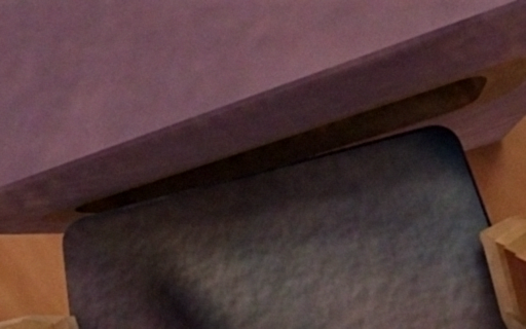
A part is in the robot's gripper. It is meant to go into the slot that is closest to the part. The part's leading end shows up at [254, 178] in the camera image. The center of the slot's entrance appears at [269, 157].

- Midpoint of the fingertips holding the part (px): [288, 319]
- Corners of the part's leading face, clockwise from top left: [60, 219], [448, 116], [432, 140], [95, 228]
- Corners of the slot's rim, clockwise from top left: [62, 211], [492, 69], [475, 104], [126, 214]
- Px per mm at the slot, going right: 4.8
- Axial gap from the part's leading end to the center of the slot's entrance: 3.3 mm
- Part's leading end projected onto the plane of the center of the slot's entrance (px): [250, 162]
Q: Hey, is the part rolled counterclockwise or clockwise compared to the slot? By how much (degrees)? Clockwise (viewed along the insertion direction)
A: 11° clockwise
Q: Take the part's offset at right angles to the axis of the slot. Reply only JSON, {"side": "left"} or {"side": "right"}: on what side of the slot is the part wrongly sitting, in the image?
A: {"side": "left"}
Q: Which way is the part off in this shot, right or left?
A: It's off to the left.
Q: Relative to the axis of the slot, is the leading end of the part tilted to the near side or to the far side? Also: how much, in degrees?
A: 4° to the far side
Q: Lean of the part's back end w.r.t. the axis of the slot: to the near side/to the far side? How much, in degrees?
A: 4° to the near side
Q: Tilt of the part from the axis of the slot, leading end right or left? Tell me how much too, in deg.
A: 1° right
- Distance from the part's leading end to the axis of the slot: 4.1 mm
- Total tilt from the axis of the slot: 5°
